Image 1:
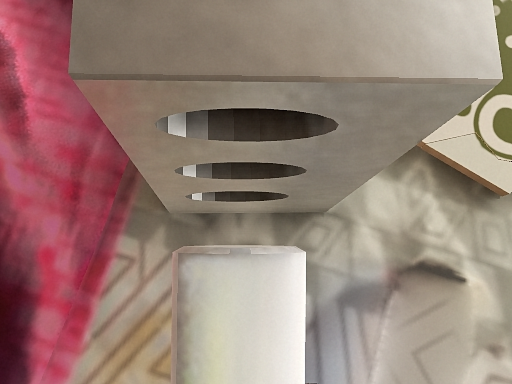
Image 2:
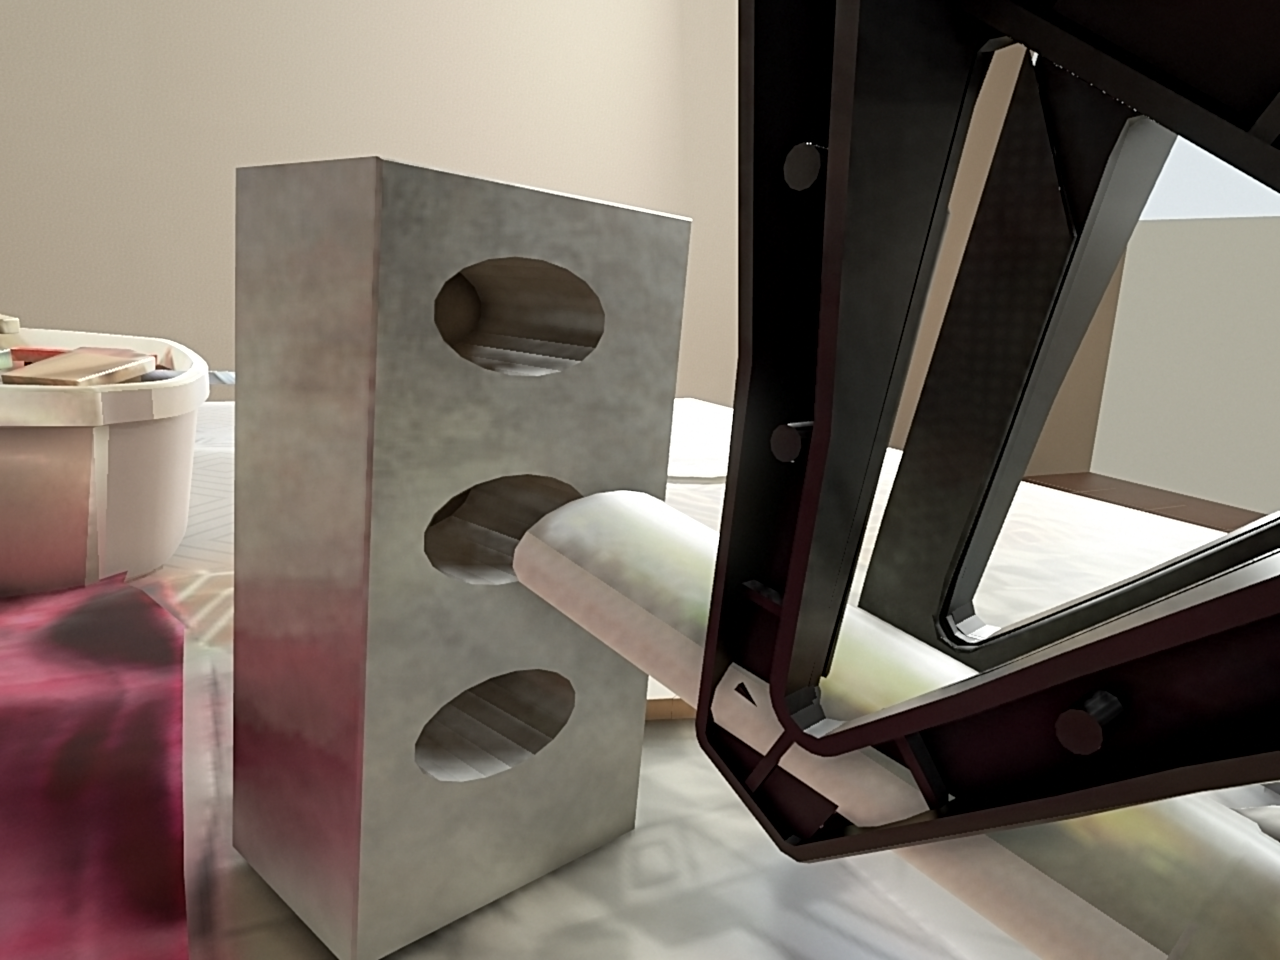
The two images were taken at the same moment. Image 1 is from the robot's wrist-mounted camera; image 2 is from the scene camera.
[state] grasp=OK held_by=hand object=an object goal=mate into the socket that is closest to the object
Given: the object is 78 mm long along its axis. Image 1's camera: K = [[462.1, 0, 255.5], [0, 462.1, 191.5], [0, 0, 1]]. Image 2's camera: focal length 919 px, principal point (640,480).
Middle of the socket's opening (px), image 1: (241,171)
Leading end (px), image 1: (240,245)
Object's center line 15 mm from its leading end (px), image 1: (239,324)
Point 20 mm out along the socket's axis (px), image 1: (242,272)
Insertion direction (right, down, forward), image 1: [-0.02, -0.98, 0.20]
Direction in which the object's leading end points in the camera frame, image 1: [0.01, -1.00, 0.02]
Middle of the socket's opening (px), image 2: (513,529)
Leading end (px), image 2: (593,539)
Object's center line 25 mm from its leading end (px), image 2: (761,643)
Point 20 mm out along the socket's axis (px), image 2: (626,569)
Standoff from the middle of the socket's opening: 0.0150 m
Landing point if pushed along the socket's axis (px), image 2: (511,511)
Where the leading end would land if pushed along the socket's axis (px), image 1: (239,168)

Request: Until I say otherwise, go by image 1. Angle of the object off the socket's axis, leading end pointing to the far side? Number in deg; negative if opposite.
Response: -10

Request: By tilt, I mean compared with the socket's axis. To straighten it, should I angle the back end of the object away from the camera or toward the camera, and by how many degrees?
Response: Toward the camera, 10 degrees

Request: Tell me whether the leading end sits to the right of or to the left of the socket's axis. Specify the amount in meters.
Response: 0.0004 m left

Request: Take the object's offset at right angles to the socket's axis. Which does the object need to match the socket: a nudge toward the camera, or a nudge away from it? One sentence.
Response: It needs a nudge away from the camera.

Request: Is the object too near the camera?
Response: Yes
